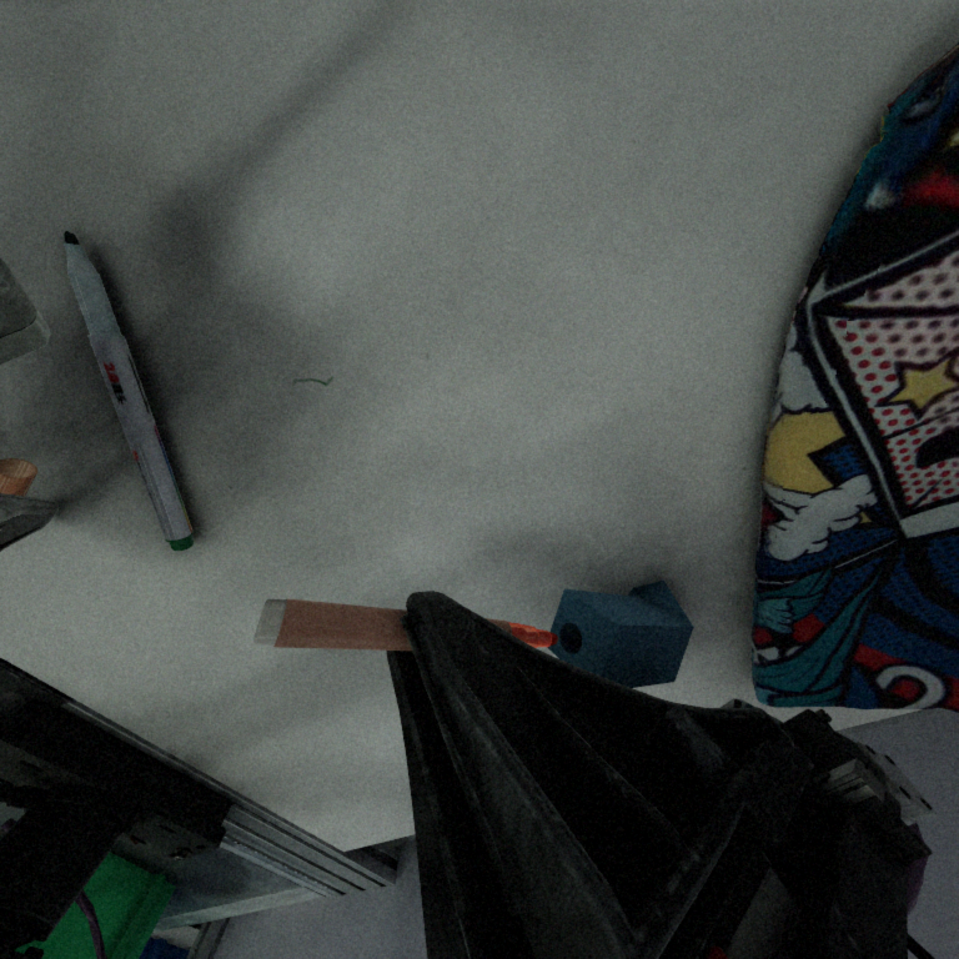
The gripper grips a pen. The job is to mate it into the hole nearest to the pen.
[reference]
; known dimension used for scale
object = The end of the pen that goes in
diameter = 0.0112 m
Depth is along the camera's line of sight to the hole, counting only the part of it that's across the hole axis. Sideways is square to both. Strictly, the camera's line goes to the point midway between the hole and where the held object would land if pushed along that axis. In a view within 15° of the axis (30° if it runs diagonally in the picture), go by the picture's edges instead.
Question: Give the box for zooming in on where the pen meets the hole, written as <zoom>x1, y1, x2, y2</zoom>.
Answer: <zoom>490, 570, 620, 700</zoom>
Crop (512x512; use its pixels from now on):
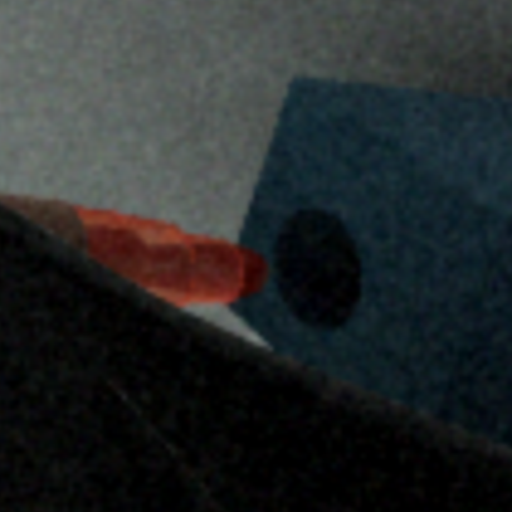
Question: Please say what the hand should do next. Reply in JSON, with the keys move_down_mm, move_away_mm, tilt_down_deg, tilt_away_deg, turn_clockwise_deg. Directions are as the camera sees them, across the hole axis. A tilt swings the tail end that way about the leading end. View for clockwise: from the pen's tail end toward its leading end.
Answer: {"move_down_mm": -0.3, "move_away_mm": 0.1, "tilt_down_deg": 3, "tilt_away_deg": -4, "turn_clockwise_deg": 0}
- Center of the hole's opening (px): (316, 268)
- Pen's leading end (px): (266, 271)
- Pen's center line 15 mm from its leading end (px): (152, 264)
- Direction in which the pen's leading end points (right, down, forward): [0.85, 0.26, 0.46]
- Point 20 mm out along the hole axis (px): (180, 269)
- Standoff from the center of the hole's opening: 7.9 mm
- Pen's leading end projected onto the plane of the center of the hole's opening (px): (317, 271)
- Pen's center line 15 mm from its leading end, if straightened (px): (160, 272)
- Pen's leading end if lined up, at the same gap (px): (265, 268)
